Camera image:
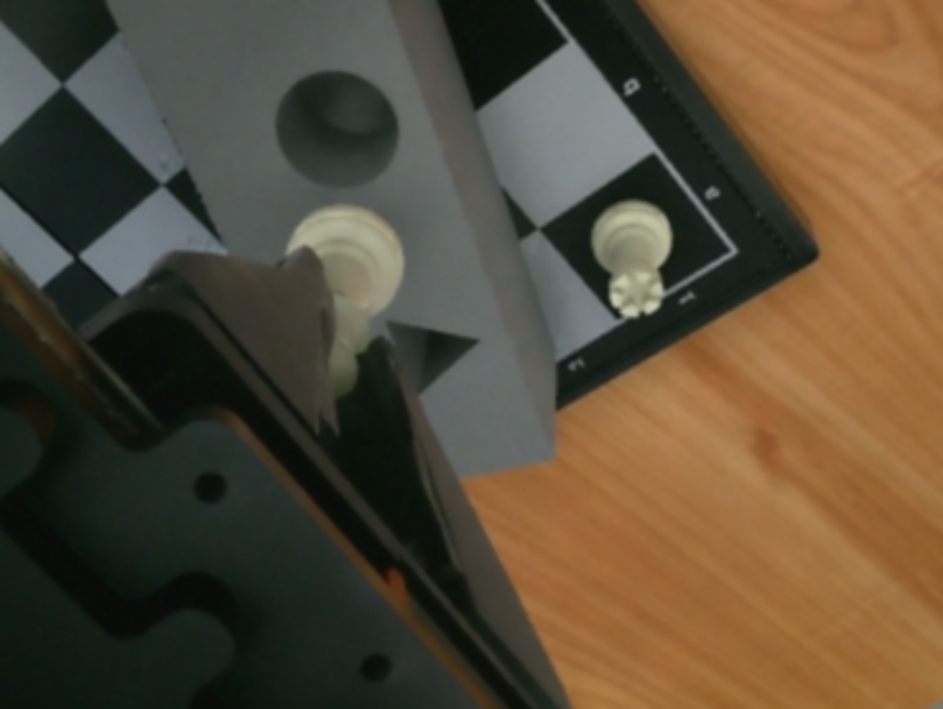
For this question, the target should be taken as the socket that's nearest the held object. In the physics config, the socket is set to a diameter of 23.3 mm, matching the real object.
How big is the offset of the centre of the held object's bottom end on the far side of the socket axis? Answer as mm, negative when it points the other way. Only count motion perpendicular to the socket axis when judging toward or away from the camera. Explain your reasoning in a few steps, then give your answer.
Leading end at (346, 258), socket at (337, 131)
Gap along the axis ≈ 30.4 mm
Pushed straight in, it lands at (370, 180)
Its miss has a component of 34.8 px farther from the camera
Scale that way ≈ 4.83 px/mm
Offset = 34.8 / 4.83 = 7.2 mm
=> 7.2
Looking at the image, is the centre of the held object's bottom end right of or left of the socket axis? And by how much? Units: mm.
8.9 mm right
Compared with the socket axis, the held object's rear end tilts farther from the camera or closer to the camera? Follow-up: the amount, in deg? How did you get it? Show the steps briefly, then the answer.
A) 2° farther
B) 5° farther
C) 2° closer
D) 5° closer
Leading end at (346, 258)
10 mm back along its center line: (338, 283)
If it were straight, that would be at (337, 288)
The difference has a component of 4.2 px closer to the camera
At about 5.23 px/mm, that's 4.2 / 5.23 = 0.8 mm
Its rear end leans asin(0.8 / 10) = 5° that way, so its leading end points farther from the camera
=> D
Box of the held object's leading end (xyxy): [289, 203, 404, 309]
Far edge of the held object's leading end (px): (328, 306)
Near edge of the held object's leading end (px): (364, 207)
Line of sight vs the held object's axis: 26°
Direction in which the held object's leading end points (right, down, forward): [0.10, -0.50, 0.86]
